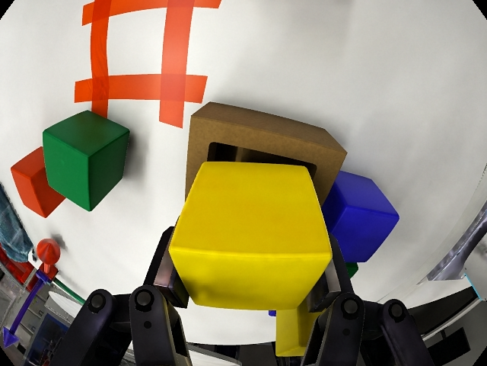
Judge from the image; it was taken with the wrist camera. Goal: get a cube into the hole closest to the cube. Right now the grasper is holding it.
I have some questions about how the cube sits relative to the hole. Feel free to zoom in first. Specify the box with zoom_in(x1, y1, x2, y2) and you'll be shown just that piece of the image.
zoom_in(180, 90, 410, 320)
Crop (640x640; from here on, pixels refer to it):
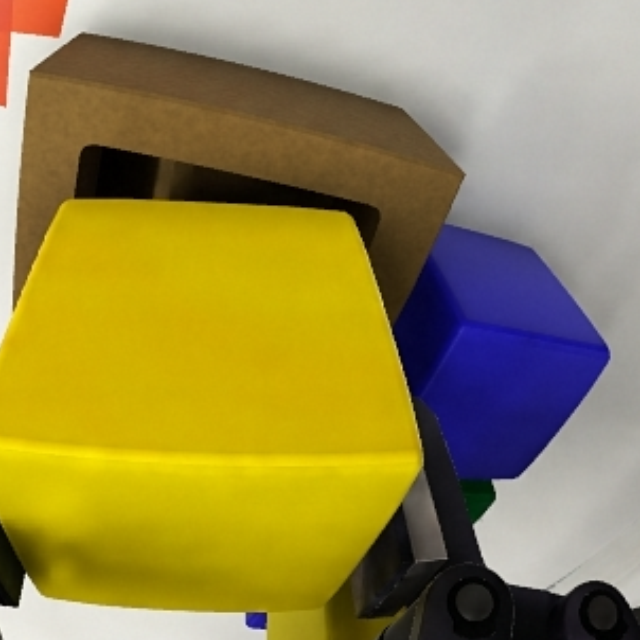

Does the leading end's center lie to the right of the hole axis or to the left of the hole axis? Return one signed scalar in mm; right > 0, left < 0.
0

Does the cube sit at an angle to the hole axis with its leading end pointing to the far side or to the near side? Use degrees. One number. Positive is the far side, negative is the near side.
-5

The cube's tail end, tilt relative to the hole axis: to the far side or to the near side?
far side

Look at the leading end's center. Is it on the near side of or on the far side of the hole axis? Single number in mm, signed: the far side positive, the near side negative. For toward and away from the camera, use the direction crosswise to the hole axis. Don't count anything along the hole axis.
1

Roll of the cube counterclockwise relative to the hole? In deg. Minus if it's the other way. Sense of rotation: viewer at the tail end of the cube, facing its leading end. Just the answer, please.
10
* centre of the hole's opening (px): (204, 300)
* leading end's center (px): (201, 311)
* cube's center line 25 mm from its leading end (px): (200, 416)
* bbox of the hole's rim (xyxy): [55, 140, 387, 414]
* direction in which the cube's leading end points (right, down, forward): [0.04, -0.60, 0.80]
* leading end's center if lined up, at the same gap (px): (203, 308)
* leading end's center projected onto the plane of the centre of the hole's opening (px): (201, 302)
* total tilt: 5 degrees
